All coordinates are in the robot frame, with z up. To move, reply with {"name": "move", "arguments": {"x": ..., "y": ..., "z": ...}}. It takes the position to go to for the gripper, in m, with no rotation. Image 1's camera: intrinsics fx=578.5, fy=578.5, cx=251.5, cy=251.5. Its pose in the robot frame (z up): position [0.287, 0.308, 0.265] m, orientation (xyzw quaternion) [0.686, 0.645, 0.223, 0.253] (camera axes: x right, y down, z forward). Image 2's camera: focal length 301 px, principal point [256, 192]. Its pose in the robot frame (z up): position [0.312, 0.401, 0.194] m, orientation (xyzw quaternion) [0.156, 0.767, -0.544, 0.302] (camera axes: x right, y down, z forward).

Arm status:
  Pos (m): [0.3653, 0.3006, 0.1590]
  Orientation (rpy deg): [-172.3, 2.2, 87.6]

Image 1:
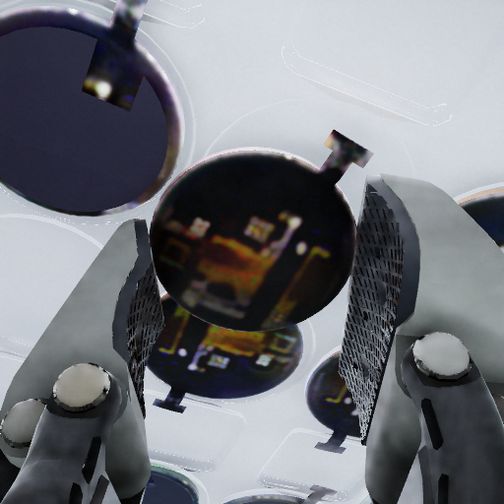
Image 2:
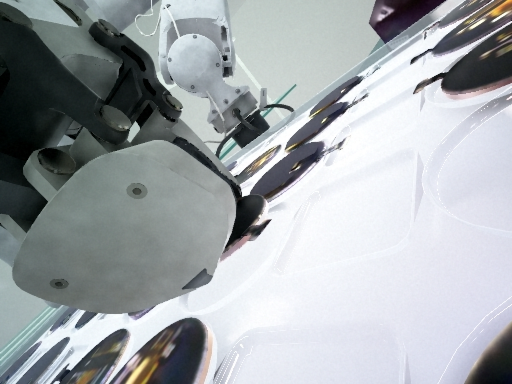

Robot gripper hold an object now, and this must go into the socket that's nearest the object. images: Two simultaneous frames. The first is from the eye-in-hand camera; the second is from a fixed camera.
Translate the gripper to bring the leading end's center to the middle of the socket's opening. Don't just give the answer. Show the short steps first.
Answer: Now at [0.3653, 0.3006, 0.1590]
Move by [-0.0077, 0.0119, -0.0043]
x: 0.3653 - 0.0077 = 0.3576
y: 0.3006 + 0.0119 = 0.3125
z: 0.1590 - 0.0043 = 0.1547
Final answer: {"name": "move", "arguments": {"x": 0.3576, "y": 0.3125, "z": 0.1547}}
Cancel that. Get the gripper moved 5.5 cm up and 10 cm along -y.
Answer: {"name": "move", "arguments": {"x": 0.3653, "y": 0.2006, "z": 0.2140}}
